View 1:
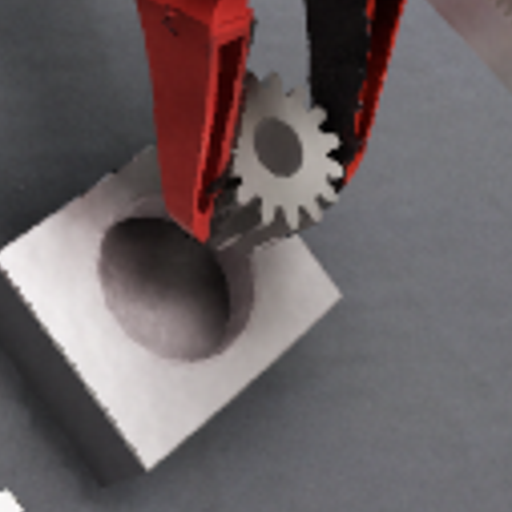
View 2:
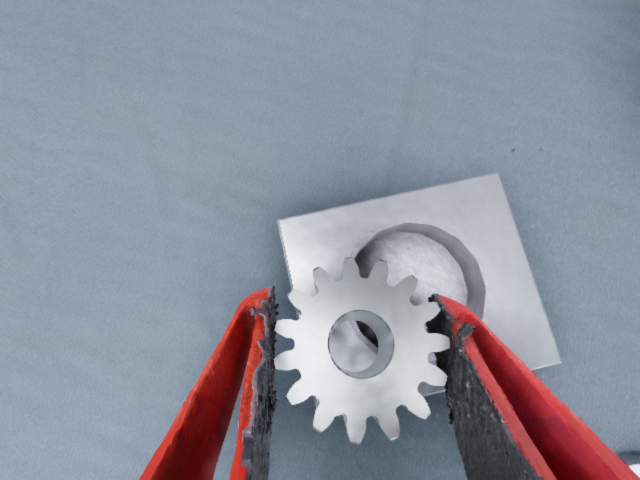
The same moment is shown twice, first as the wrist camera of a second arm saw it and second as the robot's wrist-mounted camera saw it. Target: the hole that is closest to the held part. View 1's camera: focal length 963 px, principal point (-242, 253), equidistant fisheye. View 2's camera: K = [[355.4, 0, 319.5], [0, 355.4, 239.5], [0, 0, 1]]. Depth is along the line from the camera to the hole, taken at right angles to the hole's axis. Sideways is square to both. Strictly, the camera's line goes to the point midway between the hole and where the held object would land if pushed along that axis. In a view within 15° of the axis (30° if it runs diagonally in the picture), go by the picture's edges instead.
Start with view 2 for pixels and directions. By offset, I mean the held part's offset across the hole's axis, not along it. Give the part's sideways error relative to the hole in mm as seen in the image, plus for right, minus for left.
-22.8 mm
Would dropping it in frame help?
No
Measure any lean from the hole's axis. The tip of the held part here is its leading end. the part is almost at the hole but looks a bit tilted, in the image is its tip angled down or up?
its tip is angled down.
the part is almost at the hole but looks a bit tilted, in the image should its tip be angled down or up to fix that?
its tip should be angled up.
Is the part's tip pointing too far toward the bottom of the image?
Yes
